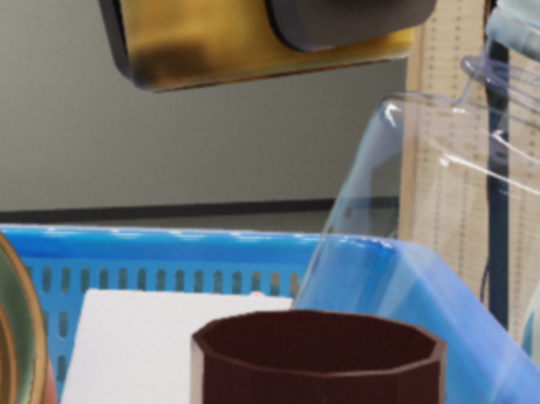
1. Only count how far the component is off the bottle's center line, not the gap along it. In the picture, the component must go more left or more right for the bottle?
More right
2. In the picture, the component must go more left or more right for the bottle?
More right
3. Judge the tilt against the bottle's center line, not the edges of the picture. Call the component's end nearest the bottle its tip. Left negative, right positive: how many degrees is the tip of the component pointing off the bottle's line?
9.2°
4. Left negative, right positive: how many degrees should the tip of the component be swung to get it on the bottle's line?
-9.2°
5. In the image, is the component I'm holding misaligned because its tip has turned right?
Yes
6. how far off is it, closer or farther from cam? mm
farther, 9.5 mm
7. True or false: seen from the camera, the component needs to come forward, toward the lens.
True
